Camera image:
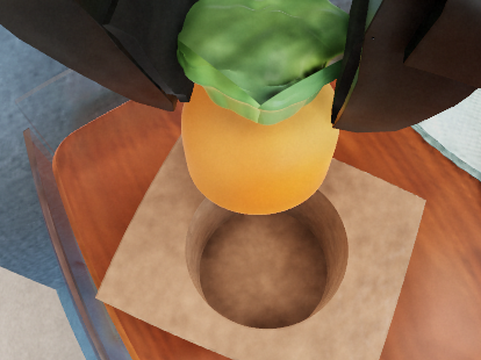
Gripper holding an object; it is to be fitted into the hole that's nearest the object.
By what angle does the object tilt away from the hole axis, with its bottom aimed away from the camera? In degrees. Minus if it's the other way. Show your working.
Bottom at (258, 154)
30 mm back along its center line: (265, 68)
If it were straight, that would be at (265, 75)
The difference has a component of 7.5 px further from the camera
At about 3.6 px/mm, that's 7.5 / 3.6 = 2.1 mm
Its upper end leans asin(2.1 / 30) = 4° that way, so its bottom points nearer to the camera
So: -4

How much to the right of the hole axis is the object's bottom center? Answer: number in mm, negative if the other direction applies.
-4.7

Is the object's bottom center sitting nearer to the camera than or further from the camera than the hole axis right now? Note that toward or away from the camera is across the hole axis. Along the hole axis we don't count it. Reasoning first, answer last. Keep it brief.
Bottom at (258, 154), hole at (267, 245)
Gap along the axis ≈ 4.9 mm
Pushed straight in, it lands at (257, 163)
Its miss has a component of 80.7 px further from the camera
Scale that way ≈ 3.51 px/mm
Offset = 80.7 / 3.51 = 23.0 mm
So: Further
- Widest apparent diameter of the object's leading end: 139 px
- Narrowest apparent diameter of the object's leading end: 113 px
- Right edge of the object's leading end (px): (327, 161)
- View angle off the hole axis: 17 degrees
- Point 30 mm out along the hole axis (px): (276, 194)
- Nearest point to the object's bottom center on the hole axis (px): (268, 239)
